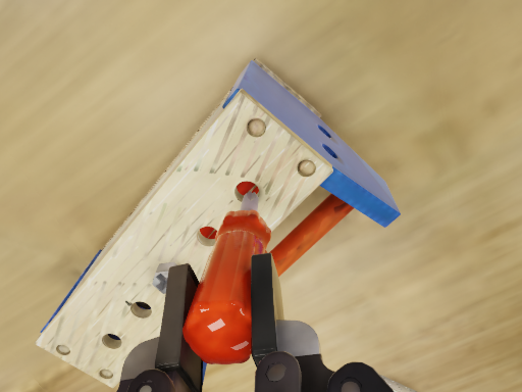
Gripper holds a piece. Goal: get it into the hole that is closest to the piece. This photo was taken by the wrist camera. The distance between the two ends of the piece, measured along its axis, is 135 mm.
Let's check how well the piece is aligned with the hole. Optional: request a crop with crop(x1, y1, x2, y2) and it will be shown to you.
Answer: crop(200, 160, 310, 270)
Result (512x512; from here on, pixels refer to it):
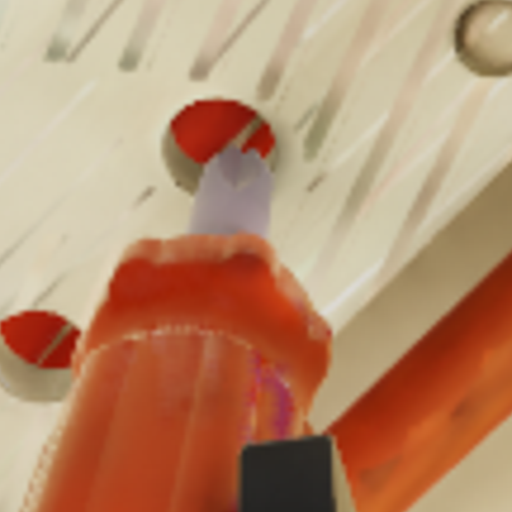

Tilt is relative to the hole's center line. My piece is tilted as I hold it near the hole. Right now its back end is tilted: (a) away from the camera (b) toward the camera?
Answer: b

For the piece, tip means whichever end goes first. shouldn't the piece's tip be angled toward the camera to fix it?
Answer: yes

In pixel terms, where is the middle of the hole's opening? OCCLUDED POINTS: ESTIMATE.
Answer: (219, 150)

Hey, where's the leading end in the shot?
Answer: (241, 162)

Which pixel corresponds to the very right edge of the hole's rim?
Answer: (275, 161)

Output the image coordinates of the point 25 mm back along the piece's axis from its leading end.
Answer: (228, 232)

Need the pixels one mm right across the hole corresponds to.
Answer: 7.8

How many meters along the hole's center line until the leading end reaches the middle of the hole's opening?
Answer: 0.002 m

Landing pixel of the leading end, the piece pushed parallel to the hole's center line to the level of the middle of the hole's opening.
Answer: (243, 154)

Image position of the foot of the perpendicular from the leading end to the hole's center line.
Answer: (217, 158)
